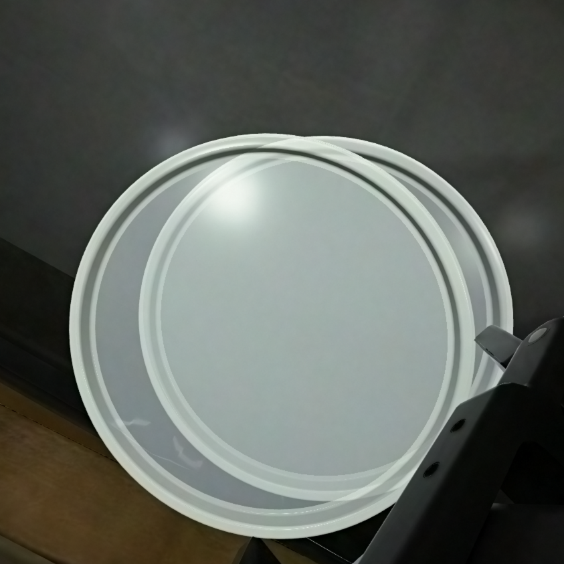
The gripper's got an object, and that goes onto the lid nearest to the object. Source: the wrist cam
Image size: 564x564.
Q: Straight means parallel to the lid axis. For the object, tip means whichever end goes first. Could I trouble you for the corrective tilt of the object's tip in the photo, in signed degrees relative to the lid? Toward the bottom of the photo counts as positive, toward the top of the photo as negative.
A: -2°

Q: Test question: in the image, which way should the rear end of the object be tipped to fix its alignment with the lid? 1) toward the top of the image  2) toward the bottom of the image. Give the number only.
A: 2

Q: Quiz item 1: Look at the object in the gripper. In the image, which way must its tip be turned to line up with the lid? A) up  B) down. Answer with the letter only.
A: A

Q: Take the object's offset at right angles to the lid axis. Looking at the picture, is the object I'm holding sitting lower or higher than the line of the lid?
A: lower

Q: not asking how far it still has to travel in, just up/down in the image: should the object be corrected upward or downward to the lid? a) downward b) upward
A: b

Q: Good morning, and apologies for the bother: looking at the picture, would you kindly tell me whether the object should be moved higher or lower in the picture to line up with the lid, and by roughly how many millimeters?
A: Higher, by 1.2 mm

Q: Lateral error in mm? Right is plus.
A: -17.0 mm

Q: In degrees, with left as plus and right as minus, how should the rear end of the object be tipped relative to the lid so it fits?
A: -3°
